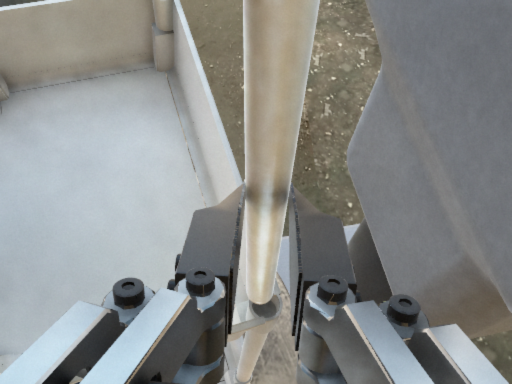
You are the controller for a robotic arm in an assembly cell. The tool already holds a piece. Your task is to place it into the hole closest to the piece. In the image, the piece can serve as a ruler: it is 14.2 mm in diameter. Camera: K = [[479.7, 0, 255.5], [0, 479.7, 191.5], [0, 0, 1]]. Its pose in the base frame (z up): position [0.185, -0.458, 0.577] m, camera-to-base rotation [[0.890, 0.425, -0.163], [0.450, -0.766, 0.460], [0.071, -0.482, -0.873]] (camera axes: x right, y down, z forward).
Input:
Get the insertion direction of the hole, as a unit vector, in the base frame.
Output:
[0.00, 0.00, -1.00]

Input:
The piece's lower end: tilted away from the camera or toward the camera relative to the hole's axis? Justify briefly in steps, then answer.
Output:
If it were straight, the piece would be seen about 18° from end-on
It's seen about 16° from end-on
Its tail end leans 18 - 16 = 2° toward the camera, so its lower end points away from the camera
=> away

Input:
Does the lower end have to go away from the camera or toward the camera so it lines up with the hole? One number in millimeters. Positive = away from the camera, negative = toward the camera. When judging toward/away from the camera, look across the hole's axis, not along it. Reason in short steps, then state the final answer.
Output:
Lower end at (259, 291), hole at (265, 303)
Gap along the axis ≈ 3.2 mm
Pushed straight in, it lands at (259, 293)
Its miss has a component of 8.4 px away from the camera
Scale that way ≈ 1.82 px/mm
Offset = 8.4 / 1.82 = 4.6 mm
=> -4.6

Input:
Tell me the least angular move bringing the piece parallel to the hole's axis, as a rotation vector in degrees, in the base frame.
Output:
[-2, 3, 0]

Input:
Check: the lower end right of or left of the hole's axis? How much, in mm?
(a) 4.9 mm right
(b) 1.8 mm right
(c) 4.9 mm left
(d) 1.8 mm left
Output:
c

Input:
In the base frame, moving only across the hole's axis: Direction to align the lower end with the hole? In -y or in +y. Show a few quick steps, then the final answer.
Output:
Move right ≈ 4.9 mm, along [0.98, 0.19, 0.00]
Move away from the camera ≈ -4.6 mm, along [-0.19, 0.98, 0.00]
y: 4.9 × 0.19 + -4.6 × 0.98 = -3.6 mm
=> -y

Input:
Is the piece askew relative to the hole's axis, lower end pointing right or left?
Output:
right

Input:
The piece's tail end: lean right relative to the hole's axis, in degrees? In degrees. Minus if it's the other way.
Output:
-3

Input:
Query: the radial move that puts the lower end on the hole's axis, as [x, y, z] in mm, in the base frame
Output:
[5.6, -3.6, 0.0]
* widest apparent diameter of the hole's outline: 28 px
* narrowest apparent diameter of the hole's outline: 27 px
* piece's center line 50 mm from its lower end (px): (262, 259)
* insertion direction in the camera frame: [-0.07, 0.48, 0.87]
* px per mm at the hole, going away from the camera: 1.8
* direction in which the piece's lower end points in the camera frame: [-0.01, 0.47, 0.88]
